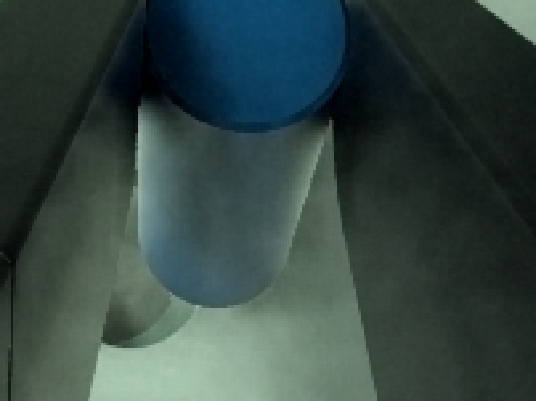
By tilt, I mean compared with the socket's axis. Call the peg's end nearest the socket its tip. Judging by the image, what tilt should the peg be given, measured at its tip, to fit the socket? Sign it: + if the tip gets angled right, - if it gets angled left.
-11°

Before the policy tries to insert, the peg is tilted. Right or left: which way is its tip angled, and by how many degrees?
Right, 11 degrees

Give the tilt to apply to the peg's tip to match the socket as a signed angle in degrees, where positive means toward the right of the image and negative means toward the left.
-11°

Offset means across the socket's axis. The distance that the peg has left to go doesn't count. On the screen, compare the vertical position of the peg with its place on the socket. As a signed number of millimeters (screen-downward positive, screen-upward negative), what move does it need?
+2.6 mm

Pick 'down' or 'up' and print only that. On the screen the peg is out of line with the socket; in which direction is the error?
up

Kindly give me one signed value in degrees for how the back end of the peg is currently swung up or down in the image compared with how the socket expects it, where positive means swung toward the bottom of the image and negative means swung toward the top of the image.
-14°

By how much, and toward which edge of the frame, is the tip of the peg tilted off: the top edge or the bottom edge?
14° toward the bottom edge

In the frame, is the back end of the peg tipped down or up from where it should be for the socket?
up

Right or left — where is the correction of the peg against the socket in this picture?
Left

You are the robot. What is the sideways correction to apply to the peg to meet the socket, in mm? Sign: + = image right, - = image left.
-8.0 mm

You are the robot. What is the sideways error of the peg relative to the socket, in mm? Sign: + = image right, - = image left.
+8.0 mm
